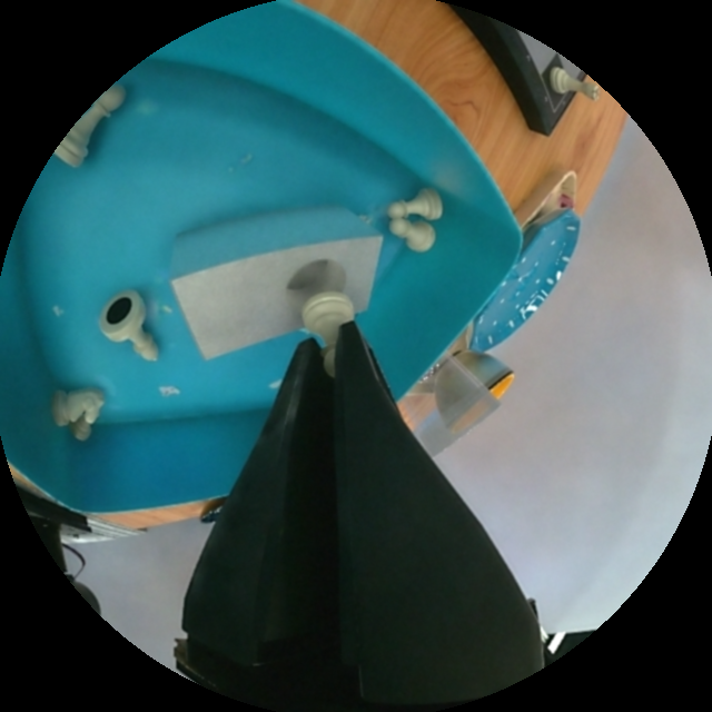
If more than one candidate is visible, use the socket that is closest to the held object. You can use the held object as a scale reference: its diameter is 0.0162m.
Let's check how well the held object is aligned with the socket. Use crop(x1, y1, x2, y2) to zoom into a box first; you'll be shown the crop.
crop(250, 210, 400, 360)
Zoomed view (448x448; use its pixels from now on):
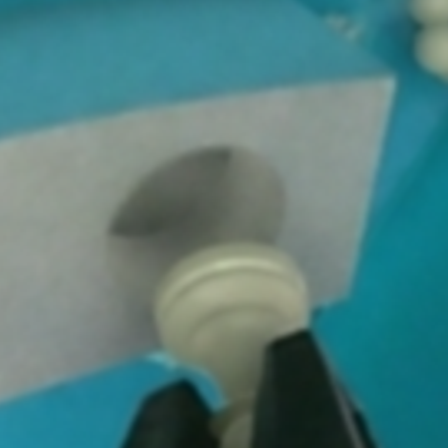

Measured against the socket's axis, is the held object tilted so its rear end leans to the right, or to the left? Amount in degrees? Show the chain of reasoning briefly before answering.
Leading end at (229, 295)
10 mm back along its center line: (244, 368)
If it were straight, that would be at (271, 356)
The difference has a component of 28.6 px to the left
At about 10.0 px/mm, that's 28.6 / 10.0 = 2.9 mm
Its rear end leans asin(2.9 / 10) = 17° that way, so its leading end points to the right
Answer: 17° left

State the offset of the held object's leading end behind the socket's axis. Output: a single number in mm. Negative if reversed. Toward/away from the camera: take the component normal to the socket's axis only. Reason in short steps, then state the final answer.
Leading end at (229, 295), socket at (199, 231)
Gap along the axis ≈ 5.6 mm
Pushed straight in, it lands at (208, 265)
Its miss has a component of 33.1 px away from the viewer
Scale that way ≈ 6.46 px/mm
Offset = 33.1 / 6.46 = 5.1 mm
Answer: 5.1

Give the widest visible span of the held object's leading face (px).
151

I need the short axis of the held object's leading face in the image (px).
100

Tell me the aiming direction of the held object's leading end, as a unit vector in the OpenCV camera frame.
[-0.22, -0.84, 0.50]

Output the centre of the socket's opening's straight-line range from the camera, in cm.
8.2 cm

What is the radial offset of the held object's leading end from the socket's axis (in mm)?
5.3
